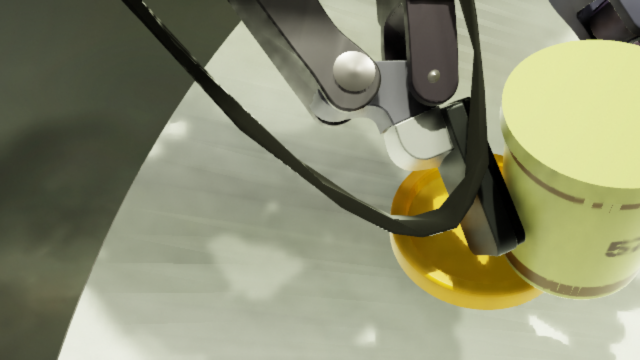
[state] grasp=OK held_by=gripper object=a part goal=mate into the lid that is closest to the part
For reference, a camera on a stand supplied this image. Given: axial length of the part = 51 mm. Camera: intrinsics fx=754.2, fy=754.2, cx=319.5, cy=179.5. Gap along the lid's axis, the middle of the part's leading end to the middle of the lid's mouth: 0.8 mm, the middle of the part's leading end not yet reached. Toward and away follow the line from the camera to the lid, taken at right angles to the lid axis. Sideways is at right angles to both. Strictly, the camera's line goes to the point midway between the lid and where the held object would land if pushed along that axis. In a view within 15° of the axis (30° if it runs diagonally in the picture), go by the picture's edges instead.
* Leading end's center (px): (569, 242)
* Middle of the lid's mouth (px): (480, 217)
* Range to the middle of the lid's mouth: 21.6 cm
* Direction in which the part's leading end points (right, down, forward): [0.07, 0.65, 0.76]
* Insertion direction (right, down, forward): [0.05, 0.63, 0.77]
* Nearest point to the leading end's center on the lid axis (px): (481, 215)
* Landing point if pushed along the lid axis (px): (568, 244)
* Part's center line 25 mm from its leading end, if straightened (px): (590, 184)
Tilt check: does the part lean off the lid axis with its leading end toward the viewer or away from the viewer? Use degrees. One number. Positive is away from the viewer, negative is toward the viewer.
-1
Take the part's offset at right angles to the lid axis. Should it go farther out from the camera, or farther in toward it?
Farther out from the camera, 1.0 mm.
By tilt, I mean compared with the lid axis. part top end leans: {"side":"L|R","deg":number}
{"side":"L","deg":2}
